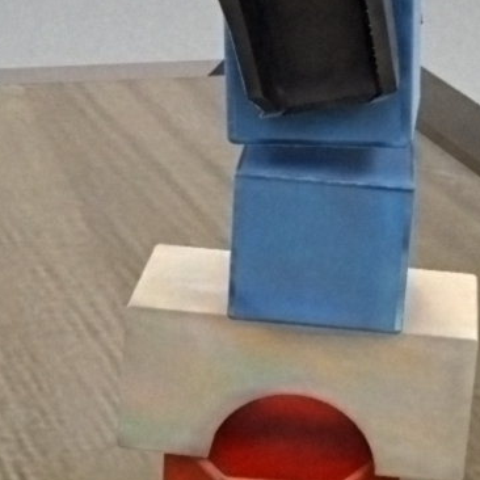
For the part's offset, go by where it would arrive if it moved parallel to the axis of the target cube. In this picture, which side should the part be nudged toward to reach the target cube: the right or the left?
It should be nudged toward the right.
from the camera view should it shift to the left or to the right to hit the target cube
to the right
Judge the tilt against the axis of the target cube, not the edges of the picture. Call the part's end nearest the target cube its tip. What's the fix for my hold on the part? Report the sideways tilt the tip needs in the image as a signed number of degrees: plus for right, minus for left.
-4°
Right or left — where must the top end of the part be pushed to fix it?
It must be pushed to the right.
